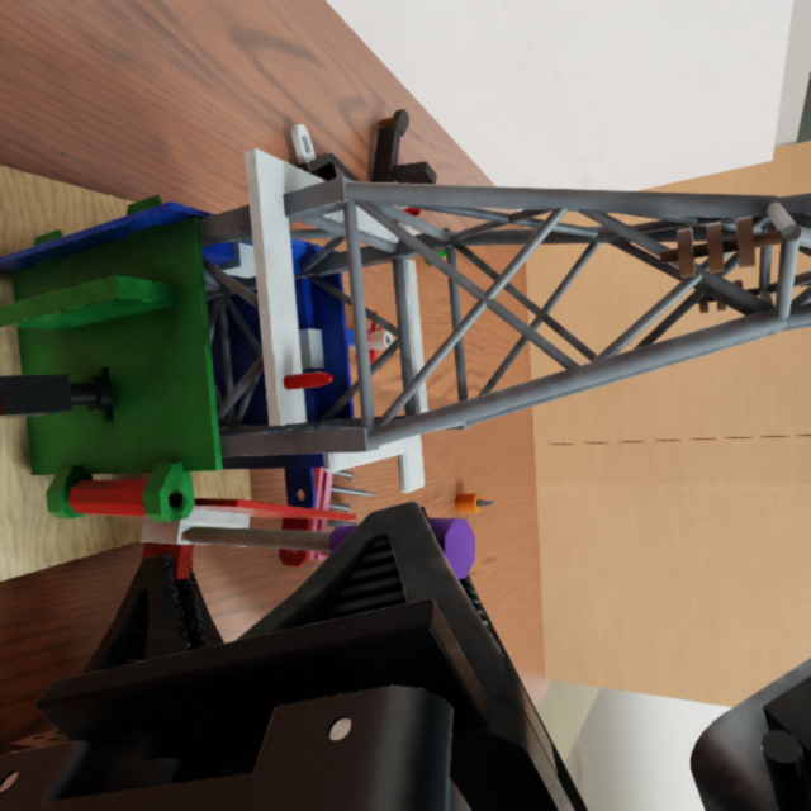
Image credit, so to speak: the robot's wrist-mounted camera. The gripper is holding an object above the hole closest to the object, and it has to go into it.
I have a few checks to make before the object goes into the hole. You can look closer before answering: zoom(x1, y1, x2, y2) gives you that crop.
zoom(150, 460, 310, 620)
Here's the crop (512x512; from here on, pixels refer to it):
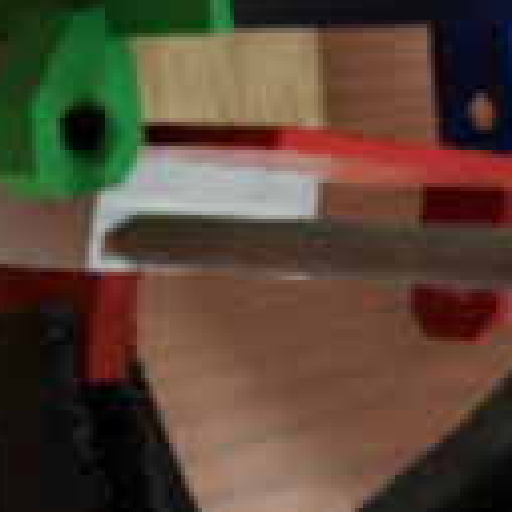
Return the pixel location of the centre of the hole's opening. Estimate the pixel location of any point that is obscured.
(91, 125)
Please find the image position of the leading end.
(110, 238)
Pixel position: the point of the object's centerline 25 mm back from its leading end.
(241, 245)
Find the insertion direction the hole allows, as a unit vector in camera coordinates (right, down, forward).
[-0.88, 0.07, 0.48]
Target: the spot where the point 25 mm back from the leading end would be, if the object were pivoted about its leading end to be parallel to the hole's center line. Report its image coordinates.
(266, 246)
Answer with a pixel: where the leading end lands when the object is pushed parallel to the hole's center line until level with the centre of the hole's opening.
(86, 237)
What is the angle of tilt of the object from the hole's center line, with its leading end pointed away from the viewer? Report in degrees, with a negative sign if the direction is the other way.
8
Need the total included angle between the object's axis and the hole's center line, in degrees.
8 degrees
